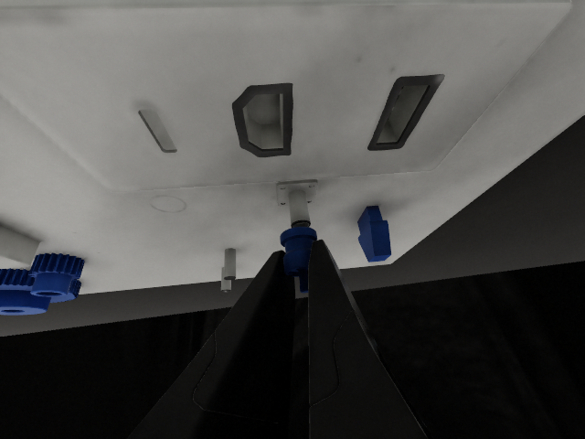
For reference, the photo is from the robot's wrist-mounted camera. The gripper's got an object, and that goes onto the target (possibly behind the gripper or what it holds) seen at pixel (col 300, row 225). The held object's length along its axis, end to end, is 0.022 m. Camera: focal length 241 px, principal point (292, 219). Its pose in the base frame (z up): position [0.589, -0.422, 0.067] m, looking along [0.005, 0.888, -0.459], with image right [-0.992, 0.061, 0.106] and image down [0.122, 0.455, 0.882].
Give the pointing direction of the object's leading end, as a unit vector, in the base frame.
[0.00, 0.00, -1.00]
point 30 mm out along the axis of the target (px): (311, 299)
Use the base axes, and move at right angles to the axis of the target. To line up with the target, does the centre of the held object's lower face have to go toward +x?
no
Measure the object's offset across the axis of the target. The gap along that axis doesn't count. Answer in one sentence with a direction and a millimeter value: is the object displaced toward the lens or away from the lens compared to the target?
It is displaced 4.5 mm toward the lens.
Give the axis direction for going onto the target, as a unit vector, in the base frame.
[0.00, 0.00, -1.00]
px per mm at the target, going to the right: 2.4
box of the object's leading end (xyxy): [279, 225, 316, 241]
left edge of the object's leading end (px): (279, 236)
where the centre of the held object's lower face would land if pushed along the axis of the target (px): (296, 221)
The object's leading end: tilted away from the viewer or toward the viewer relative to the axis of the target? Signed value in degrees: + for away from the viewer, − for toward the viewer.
0
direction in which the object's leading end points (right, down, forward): [-0.10, -0.88, 0.46]
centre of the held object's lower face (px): (298, 234)
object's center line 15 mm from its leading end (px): (302, 271)
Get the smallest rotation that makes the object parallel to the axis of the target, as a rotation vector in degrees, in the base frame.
[0, 0, 0]
